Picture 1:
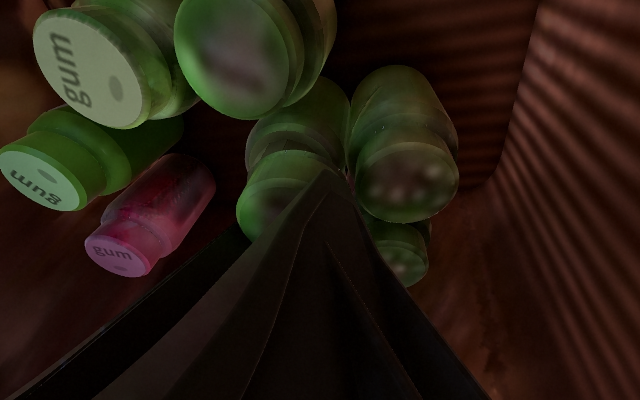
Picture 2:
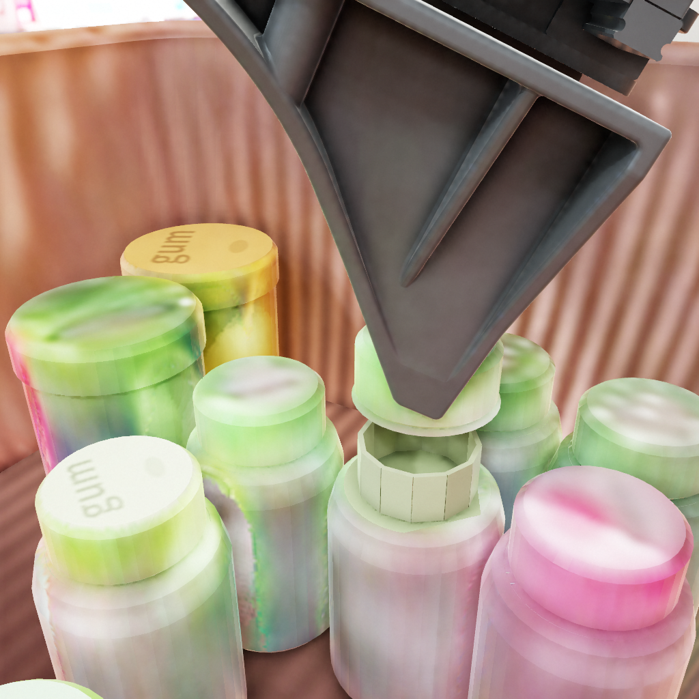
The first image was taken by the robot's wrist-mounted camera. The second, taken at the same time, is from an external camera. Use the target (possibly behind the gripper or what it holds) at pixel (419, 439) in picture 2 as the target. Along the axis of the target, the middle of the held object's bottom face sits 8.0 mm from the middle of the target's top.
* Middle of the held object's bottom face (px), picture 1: [299, 195]
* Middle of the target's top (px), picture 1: [283, 190]
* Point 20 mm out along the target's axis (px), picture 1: [270, 223]
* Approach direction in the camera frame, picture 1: [0.13, -0.63, 0.77]
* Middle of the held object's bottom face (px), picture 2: [425, 394]
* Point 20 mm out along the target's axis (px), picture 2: [422, 372]
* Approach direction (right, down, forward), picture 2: [0.00, 0.88, 0.47]
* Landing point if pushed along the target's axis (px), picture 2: [424, 419]
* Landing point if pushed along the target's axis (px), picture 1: [303, 183]
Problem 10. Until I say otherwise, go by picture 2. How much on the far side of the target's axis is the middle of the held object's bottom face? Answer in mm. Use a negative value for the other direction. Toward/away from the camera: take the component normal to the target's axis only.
9
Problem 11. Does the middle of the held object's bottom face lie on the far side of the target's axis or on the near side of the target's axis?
Far side
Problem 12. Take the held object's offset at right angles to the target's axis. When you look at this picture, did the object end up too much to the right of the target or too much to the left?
right
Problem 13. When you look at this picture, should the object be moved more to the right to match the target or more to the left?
left
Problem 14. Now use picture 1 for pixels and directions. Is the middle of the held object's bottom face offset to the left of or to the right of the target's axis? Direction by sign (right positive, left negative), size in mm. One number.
6
